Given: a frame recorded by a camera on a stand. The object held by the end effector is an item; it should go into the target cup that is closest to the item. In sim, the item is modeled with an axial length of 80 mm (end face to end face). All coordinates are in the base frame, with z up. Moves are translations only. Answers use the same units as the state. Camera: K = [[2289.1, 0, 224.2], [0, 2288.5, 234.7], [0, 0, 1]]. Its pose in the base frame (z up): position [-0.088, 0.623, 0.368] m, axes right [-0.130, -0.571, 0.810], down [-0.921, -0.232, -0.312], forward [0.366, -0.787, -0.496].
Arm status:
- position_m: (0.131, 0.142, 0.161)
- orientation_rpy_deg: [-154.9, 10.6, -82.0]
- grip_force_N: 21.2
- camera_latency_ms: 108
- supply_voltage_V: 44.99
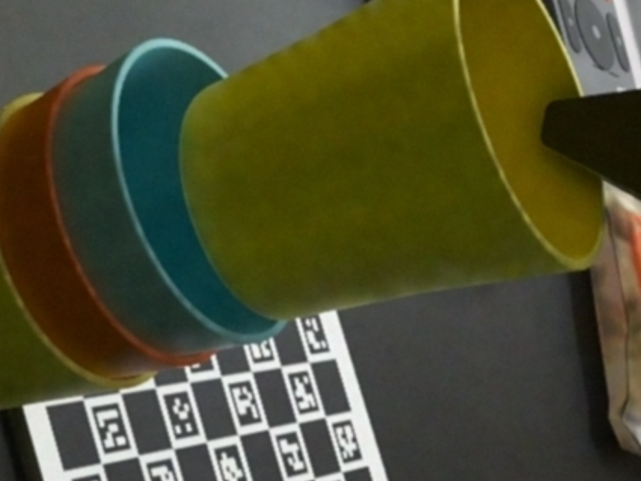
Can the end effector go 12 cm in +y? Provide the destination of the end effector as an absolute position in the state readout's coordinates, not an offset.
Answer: (0.131, 0.262, 0.161)

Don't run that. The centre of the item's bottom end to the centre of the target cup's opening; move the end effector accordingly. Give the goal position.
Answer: (0.136, 0.147, 0.158)
